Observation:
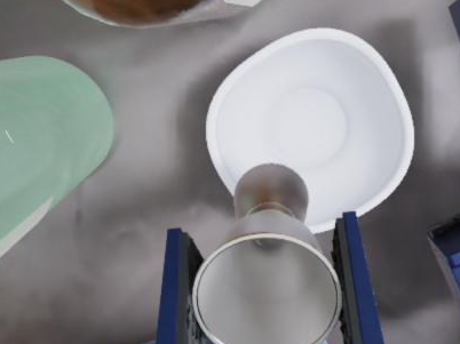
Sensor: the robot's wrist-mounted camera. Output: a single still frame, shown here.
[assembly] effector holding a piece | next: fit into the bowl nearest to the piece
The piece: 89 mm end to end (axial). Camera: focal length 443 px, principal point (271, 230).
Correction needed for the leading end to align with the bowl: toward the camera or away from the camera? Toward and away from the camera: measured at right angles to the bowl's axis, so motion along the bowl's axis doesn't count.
toward
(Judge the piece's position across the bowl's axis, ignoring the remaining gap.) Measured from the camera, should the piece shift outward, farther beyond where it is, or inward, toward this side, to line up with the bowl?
Inward
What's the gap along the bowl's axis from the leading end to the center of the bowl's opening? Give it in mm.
32.7 mm
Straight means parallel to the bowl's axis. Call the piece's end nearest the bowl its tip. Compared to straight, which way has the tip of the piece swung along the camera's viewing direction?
Away from the camera
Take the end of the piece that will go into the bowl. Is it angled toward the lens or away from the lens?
Away from the lens
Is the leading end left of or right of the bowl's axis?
left
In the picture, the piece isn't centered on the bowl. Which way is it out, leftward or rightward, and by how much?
Leftward, 21.2 mm
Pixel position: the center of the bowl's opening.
(310, 142)
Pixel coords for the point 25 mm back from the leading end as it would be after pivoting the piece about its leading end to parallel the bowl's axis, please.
(270, 222)
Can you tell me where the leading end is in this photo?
(271, 199)
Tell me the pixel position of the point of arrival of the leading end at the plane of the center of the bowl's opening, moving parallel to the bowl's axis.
(272, 176)
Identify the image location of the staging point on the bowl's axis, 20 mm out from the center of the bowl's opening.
(312, 153)
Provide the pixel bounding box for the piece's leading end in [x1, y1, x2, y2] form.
[233, 162, 308, 233]
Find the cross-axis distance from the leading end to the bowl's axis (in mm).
26.6
